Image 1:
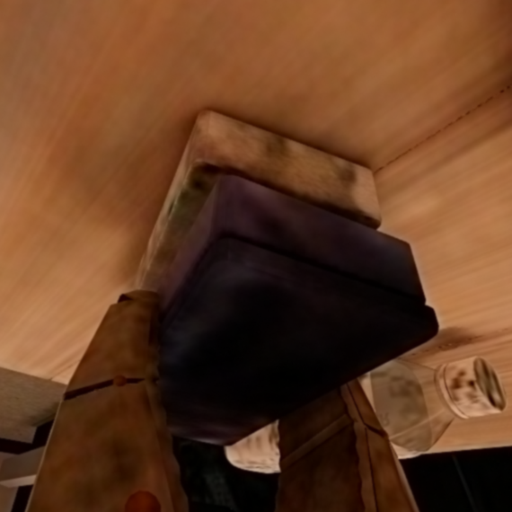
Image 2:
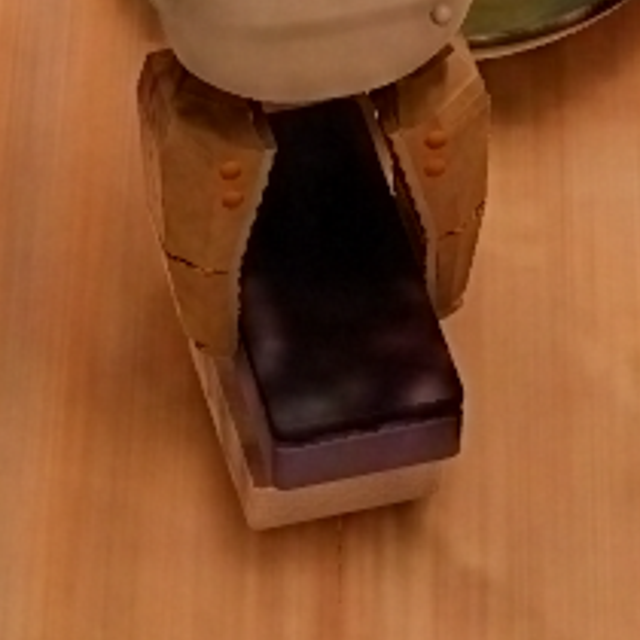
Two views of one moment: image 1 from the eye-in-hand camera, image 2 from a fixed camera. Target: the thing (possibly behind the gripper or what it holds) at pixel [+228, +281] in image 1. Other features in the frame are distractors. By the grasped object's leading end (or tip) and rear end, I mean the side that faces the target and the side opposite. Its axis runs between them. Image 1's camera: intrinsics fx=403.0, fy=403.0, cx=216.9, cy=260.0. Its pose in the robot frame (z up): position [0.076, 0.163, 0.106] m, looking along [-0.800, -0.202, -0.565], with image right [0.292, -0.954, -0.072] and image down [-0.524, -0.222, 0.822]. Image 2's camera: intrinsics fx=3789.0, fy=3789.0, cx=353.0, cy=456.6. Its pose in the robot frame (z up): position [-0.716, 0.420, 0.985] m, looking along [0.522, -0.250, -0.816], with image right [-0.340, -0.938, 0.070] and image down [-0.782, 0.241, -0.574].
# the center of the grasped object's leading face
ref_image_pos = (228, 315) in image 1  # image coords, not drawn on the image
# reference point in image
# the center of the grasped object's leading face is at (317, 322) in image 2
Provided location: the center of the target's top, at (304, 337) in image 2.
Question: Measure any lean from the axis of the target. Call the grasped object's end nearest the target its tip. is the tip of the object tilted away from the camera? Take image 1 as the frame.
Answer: yes
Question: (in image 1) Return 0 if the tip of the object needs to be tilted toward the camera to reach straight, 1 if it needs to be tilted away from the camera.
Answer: 0
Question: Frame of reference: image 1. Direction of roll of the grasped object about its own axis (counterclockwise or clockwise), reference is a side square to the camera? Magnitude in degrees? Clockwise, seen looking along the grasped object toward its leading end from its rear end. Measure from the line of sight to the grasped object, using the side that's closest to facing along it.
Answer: clockwise, 22°
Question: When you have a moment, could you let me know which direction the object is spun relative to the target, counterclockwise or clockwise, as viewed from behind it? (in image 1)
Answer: Clockwise
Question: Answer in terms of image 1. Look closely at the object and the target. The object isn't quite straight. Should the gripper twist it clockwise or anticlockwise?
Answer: anticlockwise
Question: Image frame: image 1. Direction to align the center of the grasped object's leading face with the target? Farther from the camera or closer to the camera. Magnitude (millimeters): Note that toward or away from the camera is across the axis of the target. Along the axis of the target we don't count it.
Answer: closer, 4.7 mm
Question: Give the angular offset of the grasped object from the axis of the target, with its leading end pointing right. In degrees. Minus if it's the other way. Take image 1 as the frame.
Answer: 1
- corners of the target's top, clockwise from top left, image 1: (193, 157), (389, 223), (246, 344), (125, 318)
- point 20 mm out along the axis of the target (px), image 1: (225, 328)
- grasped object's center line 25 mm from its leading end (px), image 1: (223, 378)
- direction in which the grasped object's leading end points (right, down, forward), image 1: [0.08, -0.78, 0.63]
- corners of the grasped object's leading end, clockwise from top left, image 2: (179, 193), (356, 161), (462, 458), (275, 495)
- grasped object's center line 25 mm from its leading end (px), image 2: (317, 270)
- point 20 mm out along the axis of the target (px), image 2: (307, 299)
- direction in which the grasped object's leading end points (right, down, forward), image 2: [-0.02, 0.62, 0.78]
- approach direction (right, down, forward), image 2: [-0.07, 0.57, 0.82]
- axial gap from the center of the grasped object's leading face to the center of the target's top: 12.6 mm
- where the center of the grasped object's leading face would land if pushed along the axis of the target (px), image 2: (314, 346)
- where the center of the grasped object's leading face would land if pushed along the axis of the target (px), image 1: (230, 287)
